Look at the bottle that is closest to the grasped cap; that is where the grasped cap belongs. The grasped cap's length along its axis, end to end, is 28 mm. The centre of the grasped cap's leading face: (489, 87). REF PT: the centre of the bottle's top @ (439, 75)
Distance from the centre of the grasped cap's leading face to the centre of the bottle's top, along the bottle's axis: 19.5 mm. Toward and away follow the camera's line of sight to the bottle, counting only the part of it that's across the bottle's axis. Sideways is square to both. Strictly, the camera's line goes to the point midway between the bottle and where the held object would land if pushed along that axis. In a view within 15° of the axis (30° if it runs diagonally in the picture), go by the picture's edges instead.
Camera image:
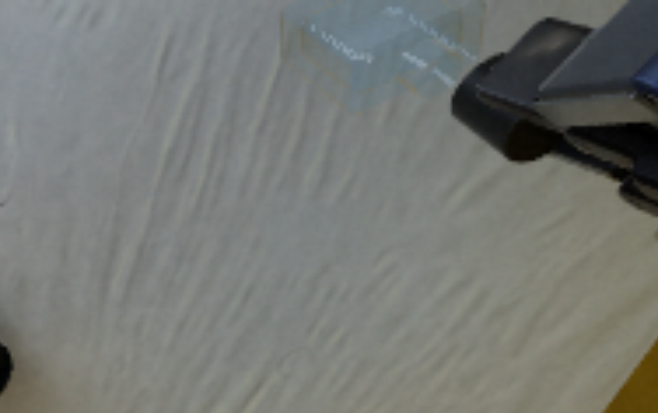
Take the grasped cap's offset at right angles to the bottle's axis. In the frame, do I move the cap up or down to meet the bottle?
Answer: down
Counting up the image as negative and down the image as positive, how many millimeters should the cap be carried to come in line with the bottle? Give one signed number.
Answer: +3.8 mm
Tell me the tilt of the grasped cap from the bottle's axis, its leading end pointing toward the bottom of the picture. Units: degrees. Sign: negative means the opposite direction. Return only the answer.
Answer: -1
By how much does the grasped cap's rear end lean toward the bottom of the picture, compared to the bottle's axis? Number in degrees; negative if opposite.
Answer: 1
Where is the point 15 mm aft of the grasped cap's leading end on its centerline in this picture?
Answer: (519, 109)
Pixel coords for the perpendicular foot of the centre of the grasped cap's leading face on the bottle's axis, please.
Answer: (475, 100)
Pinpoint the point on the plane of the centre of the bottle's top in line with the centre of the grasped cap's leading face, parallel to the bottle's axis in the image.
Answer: (452, 63)
